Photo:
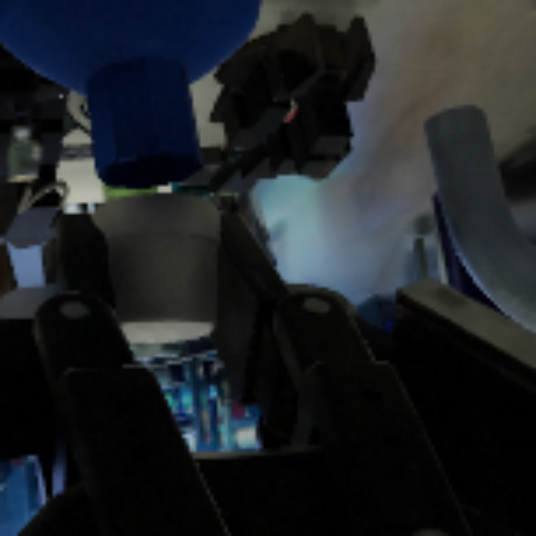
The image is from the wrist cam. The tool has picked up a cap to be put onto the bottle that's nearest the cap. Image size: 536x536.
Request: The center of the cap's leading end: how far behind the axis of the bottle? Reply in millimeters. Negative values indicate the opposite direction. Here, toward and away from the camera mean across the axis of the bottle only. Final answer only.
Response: +10.2
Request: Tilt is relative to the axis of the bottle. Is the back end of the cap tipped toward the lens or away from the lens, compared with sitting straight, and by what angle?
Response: Toward the lens, 3°
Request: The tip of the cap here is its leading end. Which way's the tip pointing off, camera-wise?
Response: Away from the camera.
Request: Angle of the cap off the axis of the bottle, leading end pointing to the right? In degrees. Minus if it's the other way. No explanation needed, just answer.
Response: +4
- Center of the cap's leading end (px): (154, 216)
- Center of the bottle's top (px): (150, 171)
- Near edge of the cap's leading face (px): (151, 192)
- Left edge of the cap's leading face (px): (89, 220)
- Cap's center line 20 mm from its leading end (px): (158, 316)
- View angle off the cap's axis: 70°
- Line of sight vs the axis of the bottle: 70°
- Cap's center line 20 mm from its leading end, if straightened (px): (167, 317)
